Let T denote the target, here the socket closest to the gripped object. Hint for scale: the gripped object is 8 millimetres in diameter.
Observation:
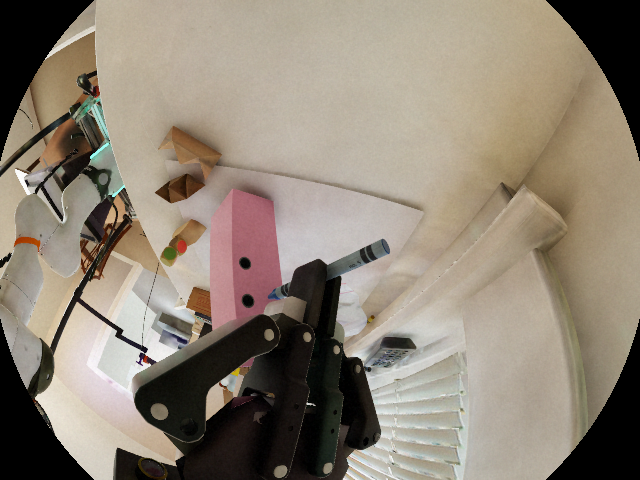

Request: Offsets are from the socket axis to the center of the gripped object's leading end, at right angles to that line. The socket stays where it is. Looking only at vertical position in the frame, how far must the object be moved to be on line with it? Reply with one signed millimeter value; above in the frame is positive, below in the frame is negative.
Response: +3.7 mm
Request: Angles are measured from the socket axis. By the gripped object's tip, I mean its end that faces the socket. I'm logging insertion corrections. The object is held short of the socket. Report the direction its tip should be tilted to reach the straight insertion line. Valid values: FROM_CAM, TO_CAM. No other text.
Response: FROM_CAM
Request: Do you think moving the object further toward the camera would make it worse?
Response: No
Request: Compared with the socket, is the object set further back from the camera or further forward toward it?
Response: Further back
